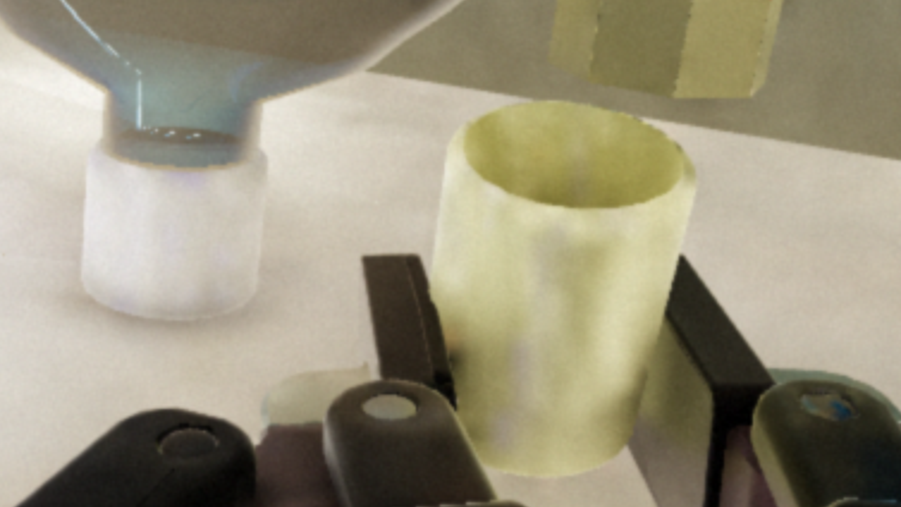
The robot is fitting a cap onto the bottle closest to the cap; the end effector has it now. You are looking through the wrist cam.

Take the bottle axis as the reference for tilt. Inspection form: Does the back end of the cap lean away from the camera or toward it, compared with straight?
The back end leans 14° away from the camera.

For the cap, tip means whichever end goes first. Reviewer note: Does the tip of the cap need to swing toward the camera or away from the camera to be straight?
The tip needs to swing 14° away from the camera.
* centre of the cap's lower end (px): (571, 151)
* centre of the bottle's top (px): (655, 72)
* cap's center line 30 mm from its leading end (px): (535, 382)
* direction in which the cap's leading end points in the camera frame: [-0.01, -0.82, -0.57]
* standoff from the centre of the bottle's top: 9 mm
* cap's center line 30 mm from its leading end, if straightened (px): (526, 415)
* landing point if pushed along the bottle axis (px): (586, 64)
